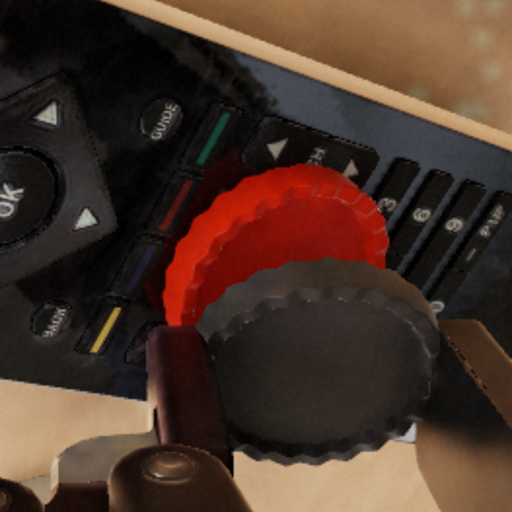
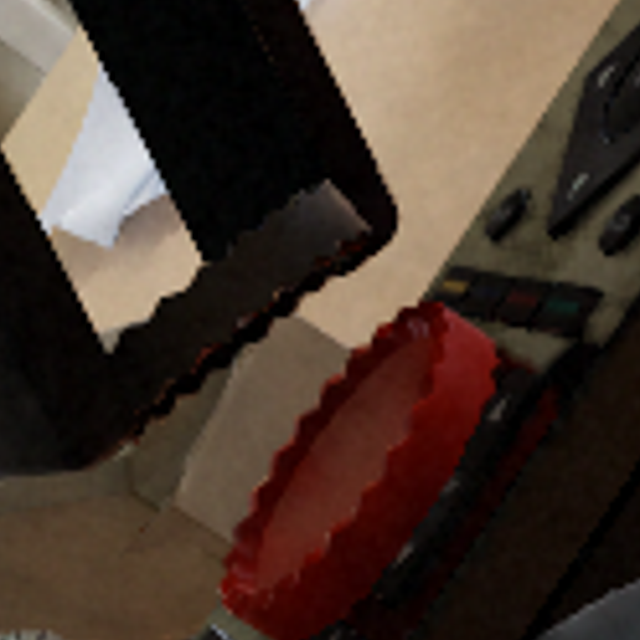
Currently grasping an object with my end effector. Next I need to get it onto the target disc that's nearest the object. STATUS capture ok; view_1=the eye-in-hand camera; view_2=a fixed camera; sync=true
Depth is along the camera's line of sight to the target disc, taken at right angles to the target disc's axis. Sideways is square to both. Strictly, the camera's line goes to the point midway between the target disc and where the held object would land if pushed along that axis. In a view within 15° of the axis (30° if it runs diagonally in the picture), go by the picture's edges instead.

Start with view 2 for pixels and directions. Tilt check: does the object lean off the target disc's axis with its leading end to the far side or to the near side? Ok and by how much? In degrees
15.9° to the near side

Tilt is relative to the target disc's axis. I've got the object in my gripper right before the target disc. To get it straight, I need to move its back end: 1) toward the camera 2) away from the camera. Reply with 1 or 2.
1

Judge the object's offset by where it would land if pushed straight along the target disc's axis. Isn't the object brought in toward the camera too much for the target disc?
No

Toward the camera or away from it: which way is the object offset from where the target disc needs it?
Away

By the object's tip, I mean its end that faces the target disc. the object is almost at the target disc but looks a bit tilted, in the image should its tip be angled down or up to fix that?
its tip should be angled up.

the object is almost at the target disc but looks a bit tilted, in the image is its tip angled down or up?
its tip is angled down.

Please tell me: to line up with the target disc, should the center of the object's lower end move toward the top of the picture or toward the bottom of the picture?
Down

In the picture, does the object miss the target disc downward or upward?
It misses upward in the picture.
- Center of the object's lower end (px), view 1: [309, 349]
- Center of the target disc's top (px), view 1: [288, 287]
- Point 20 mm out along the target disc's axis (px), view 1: [369, 375]
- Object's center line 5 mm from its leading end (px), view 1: [315, 376]
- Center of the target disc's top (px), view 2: [327, 452]
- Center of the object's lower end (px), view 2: [230, 356]
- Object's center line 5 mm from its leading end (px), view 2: [194, 312]
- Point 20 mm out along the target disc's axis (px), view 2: [140, 328]
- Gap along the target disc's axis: 11 mm
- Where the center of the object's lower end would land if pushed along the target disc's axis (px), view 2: [335, 426]
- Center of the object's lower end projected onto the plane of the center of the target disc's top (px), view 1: [265, 300]
